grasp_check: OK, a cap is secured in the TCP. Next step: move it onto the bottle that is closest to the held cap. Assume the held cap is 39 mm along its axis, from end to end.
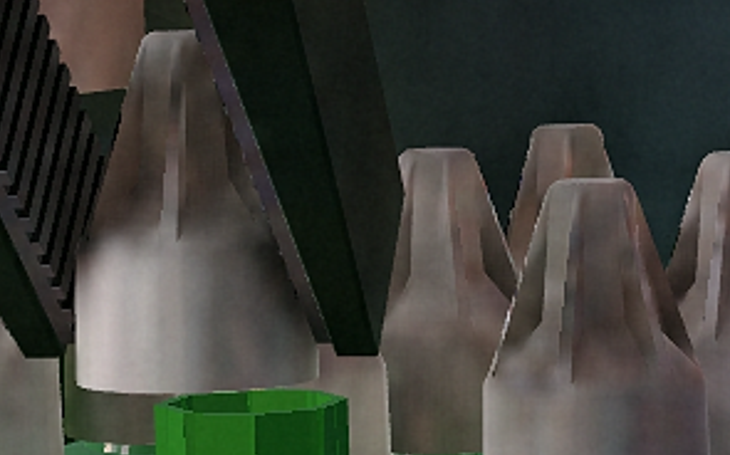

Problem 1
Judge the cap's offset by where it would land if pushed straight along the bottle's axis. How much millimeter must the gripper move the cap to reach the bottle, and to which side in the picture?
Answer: 6 mm to the right
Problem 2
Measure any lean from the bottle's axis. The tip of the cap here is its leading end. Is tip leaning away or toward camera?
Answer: toward
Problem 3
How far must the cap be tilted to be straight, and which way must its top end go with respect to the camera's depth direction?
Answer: 2 degrees, top end toward the camera
